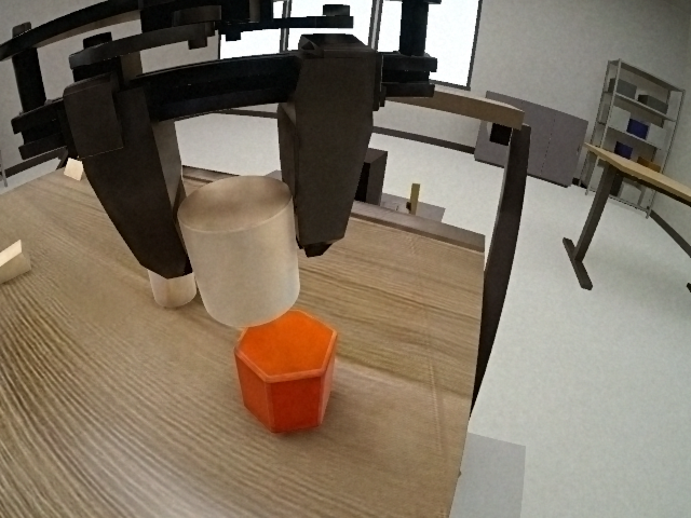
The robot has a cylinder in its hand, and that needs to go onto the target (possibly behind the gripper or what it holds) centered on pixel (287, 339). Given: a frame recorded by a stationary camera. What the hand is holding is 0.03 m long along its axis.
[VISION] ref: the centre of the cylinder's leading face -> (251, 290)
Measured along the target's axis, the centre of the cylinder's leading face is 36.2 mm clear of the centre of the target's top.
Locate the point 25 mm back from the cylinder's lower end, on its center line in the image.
(235, 216)
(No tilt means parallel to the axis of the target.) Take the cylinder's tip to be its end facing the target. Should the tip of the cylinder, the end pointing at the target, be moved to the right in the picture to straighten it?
No
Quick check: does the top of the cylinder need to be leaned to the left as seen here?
No.
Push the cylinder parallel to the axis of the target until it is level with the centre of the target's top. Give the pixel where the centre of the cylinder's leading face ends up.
(258, 370)
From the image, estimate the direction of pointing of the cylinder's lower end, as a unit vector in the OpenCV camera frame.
[-0.01, 0.79, 0.61]
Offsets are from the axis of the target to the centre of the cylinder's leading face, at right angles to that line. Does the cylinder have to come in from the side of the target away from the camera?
No
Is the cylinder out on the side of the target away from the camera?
No
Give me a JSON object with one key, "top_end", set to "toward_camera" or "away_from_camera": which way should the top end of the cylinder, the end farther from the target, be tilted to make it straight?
{"top_end": "away_from_camera"}
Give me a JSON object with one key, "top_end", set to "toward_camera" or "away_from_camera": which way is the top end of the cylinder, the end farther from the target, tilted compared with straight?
{"top_end": "toward_camera"}
